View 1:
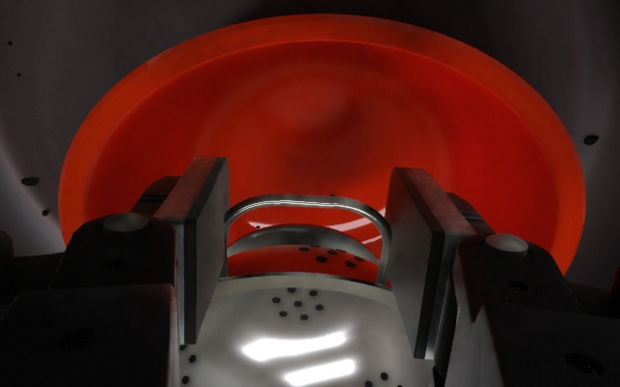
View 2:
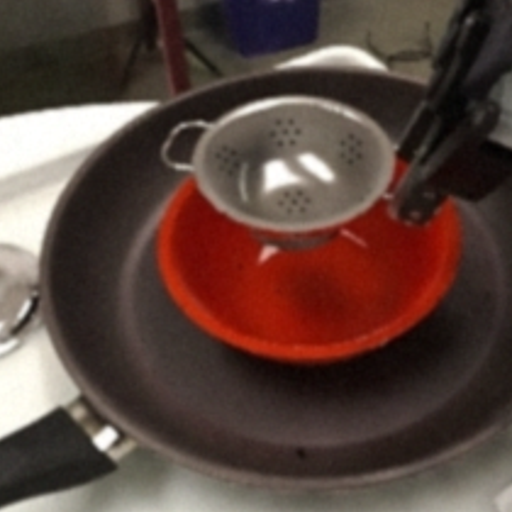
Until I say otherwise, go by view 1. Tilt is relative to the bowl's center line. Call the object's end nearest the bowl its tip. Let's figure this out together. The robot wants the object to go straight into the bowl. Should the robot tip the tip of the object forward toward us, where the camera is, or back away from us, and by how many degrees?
Forward toward us, 2.0 degrees.
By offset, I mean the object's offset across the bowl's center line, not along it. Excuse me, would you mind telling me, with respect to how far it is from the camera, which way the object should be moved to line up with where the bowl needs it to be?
Nearer the camera
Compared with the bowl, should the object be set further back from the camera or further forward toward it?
Further forward
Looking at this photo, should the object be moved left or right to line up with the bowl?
It should be moved right.
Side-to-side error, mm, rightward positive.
-6.9 mm
